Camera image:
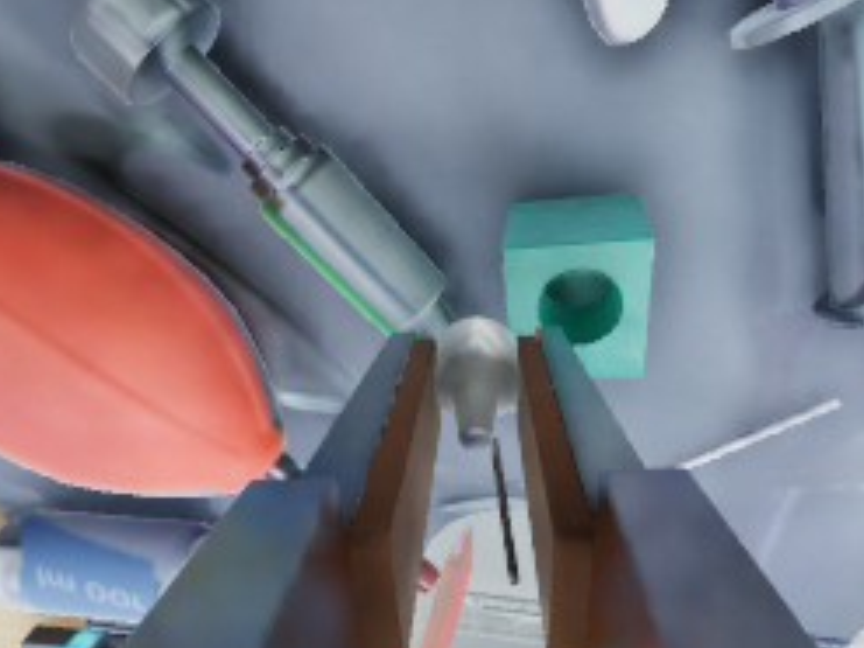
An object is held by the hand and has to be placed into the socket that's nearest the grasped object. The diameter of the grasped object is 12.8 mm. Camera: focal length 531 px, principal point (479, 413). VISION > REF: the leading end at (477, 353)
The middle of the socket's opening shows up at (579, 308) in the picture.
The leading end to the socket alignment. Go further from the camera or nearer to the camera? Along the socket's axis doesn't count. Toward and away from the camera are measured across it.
further
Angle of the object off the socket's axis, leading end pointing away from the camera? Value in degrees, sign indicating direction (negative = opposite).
-2
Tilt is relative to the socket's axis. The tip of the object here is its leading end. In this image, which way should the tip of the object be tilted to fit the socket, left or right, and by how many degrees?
Right, 6 degrees
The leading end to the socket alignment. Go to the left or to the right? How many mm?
right, 16.9 mm
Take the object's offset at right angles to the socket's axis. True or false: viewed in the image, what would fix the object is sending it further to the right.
True
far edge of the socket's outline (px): (574, 345)
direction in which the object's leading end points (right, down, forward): [0.02, -0.64, 0.77]
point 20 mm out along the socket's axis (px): (583, 366)
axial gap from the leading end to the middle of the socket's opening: 22.5 mm
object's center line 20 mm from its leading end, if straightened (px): (459, 435)
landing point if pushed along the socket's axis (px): (491, 290)
